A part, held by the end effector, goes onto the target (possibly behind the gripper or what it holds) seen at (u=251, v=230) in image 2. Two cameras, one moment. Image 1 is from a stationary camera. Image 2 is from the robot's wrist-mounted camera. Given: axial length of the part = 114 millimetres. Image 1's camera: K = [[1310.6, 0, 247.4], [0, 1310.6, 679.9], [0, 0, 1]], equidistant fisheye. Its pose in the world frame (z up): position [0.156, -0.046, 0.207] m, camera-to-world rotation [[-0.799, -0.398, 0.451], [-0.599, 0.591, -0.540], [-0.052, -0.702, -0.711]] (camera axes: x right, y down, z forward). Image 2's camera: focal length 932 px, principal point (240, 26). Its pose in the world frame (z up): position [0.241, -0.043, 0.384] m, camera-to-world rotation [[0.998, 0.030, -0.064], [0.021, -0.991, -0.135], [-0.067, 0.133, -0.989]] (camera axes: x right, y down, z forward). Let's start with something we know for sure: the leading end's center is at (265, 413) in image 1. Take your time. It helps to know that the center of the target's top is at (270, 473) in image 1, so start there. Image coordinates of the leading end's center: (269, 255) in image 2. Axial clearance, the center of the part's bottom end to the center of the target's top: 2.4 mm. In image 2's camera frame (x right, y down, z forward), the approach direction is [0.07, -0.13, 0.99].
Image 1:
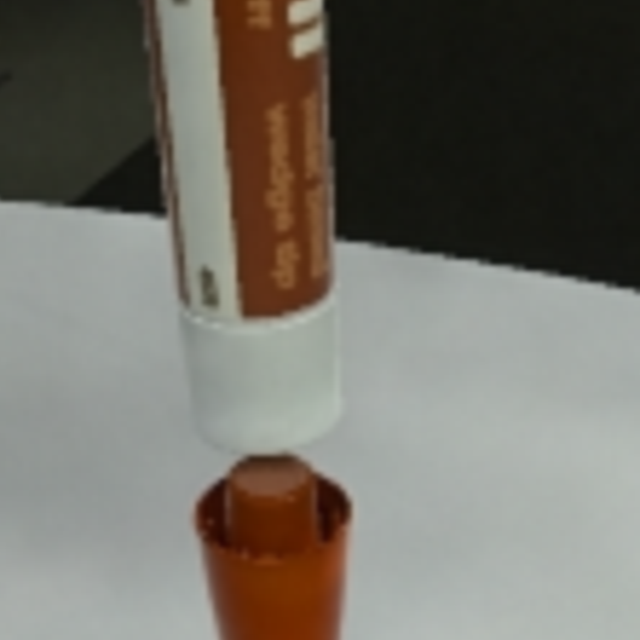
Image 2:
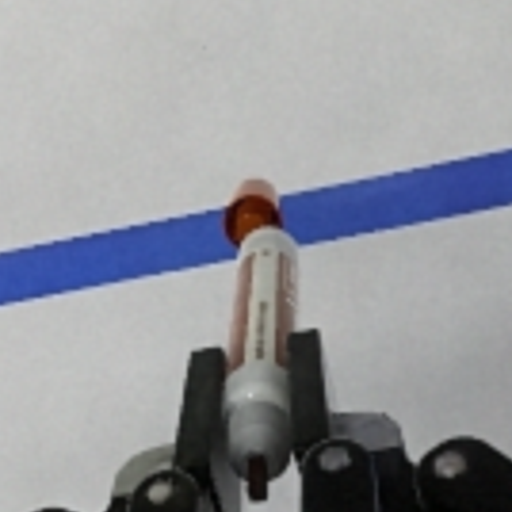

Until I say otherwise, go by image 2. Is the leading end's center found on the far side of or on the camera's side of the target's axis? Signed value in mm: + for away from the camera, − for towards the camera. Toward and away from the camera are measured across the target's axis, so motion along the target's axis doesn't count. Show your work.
Image 2: leading end at (269, 255), target at (251, 230)
Image 1: leading end at (265, 413), target at (270, 473)
Let g be the gap along the axis, d the offset away from image 2's camera, and s the offset to the right in image 2
s ≈ 6.0 mm
In image 2 it looks 6.3 mm out along the axis: 0.35 g + 0.94 d - 0.03 s = 6.3
In image 1 it looks 7.0 mm out along the axis: 0.81 g + 0.43 d + 0.41 s = 7.0
Solving: g = 2.4 mm, d = 6.0 mm
So: 6.0
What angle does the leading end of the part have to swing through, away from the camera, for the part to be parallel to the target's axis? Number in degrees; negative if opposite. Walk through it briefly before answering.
If it were straight, the part would be seen about 22° from end-on
It's seen about 21° from end-on
Its tail end leans 22 - 21 = 1° towards the camera, so its leading end points away from the camera
So: -1
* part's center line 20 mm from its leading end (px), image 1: (253, 260)
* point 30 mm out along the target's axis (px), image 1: (257, 231)
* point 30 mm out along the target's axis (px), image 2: (245, 270)
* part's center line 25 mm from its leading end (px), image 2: (267, 290)
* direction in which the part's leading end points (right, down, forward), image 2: [0.05, -0.13, 0.99]
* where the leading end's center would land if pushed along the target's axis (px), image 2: (269, 252)
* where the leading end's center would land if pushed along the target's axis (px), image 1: (266, 431)
